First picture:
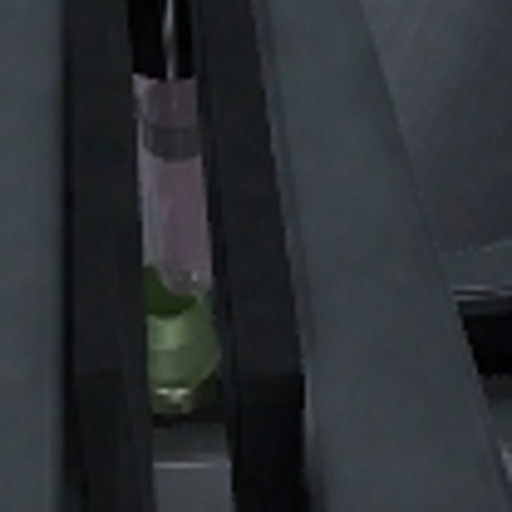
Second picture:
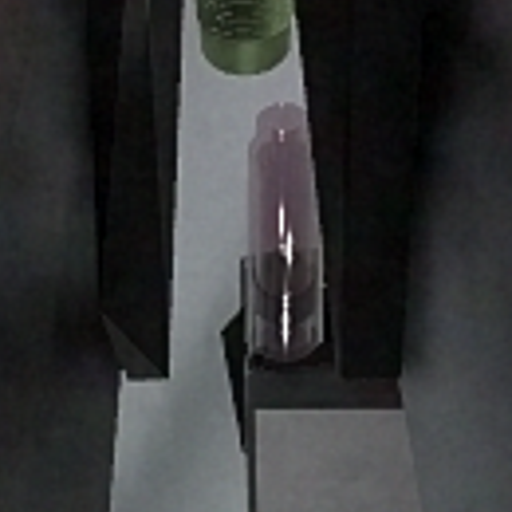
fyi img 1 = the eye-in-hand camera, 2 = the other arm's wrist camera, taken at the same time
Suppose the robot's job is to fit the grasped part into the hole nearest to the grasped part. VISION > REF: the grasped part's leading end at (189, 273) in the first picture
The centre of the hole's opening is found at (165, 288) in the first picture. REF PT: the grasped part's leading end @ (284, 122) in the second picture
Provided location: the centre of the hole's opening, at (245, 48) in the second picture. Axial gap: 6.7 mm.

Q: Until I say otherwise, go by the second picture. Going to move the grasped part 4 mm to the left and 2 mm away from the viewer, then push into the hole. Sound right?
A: Yes. It's already straight, so go ahead.
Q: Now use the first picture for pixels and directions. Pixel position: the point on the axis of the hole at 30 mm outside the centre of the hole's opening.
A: (145, 76)
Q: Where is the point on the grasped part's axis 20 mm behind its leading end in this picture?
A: (177, 130)
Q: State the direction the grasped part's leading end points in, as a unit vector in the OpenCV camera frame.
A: [0.07, 0.69, 0.72]
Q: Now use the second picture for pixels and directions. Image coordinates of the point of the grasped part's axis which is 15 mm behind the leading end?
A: (284, 240)
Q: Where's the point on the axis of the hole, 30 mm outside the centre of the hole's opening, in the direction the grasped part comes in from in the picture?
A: (250, 283)
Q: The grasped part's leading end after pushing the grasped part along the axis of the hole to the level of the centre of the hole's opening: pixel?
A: (284, 64)
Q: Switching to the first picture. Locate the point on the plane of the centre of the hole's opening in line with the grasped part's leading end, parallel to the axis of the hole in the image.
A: (192, 314)
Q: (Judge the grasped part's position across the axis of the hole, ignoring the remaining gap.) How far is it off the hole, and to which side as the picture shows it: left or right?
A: 2 mm to the right
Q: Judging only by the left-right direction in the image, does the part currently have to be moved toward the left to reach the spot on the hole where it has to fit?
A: Yes
